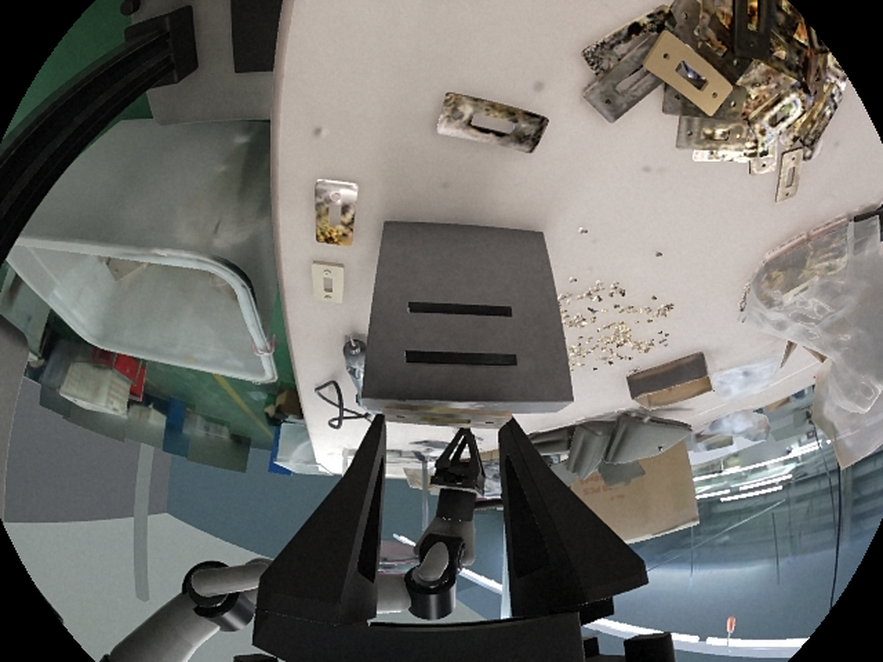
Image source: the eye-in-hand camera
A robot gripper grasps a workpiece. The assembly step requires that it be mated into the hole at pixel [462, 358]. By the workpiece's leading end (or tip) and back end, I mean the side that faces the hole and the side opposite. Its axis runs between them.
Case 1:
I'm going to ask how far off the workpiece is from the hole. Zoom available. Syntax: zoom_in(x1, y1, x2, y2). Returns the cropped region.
zoom_in(340, 320, 600, 580)
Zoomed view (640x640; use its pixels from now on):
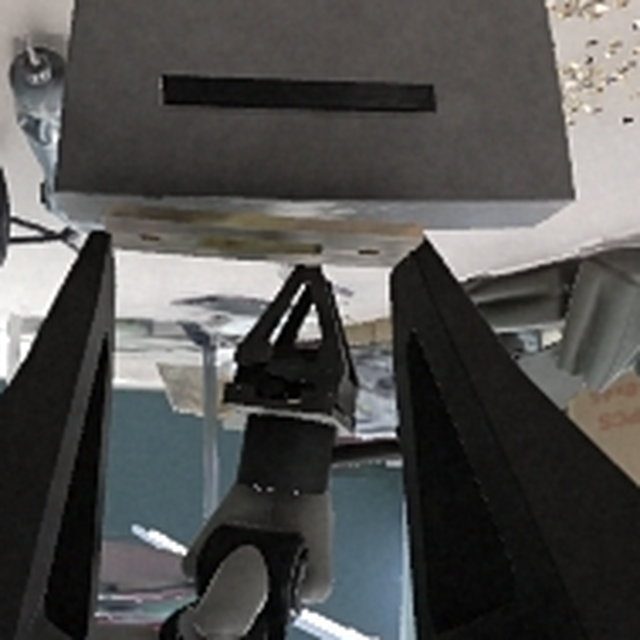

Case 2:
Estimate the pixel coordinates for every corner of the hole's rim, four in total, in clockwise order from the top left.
x=161, y=74, x=434, y=83, x=436, y=113, x=160, y=104

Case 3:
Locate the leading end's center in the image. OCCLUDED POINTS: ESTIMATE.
x=256, y=255

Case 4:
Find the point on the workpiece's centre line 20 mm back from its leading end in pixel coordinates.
x=264, y=222

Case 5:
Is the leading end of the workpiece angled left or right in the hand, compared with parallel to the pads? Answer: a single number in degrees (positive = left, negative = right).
-0.6

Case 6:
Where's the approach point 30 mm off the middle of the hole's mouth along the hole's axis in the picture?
x=326, y=16

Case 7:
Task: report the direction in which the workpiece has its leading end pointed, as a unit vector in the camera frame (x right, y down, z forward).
[-0.05, 0.49, 0.87]

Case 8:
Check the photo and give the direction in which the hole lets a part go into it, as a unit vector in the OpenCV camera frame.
[-0.07, 0.45, 0.89]

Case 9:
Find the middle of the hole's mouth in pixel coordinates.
x=300, y=94

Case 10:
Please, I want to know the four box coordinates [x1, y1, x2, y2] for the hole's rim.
[160, 74, 436, 113]

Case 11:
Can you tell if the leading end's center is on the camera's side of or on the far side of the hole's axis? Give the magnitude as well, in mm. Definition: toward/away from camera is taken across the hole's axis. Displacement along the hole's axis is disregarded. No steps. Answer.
Camera's side, 30.7 mm

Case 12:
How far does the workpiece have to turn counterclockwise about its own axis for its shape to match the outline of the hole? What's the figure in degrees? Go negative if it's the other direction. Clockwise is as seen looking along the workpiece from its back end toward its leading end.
3.0

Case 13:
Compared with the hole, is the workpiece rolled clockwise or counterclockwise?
Clockwise

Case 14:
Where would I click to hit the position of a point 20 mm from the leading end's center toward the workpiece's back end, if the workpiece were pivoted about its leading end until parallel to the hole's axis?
x=266, y=228

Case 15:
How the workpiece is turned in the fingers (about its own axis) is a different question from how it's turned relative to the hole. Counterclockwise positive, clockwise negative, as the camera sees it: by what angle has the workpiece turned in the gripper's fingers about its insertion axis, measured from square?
-3.9°

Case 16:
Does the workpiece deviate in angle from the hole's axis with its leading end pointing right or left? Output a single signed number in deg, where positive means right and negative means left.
1.6

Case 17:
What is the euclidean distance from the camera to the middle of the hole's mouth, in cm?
14.5 cm
